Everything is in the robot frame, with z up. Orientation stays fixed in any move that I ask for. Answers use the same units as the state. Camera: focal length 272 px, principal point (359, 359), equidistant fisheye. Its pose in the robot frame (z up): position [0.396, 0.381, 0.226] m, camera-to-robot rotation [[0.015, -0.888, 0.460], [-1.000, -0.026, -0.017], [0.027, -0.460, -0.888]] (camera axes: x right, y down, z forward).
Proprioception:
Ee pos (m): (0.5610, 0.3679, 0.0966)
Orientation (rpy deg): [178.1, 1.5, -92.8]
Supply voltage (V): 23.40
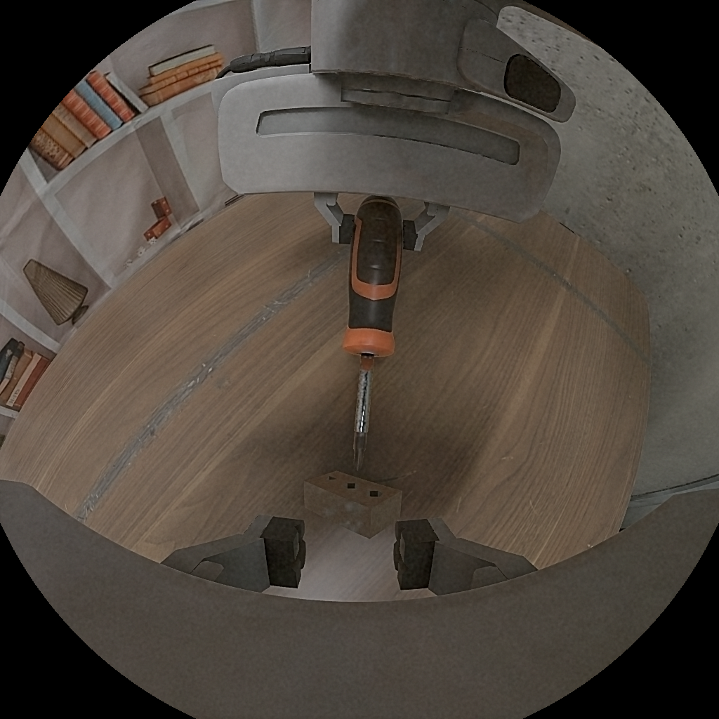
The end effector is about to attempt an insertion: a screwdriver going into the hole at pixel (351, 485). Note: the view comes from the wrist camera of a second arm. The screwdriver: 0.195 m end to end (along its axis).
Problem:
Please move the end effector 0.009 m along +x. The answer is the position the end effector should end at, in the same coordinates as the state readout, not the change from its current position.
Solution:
(0.5700, 0.3679, 0.0966)
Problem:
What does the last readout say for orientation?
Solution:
[178.1, 1.5, -92.8]
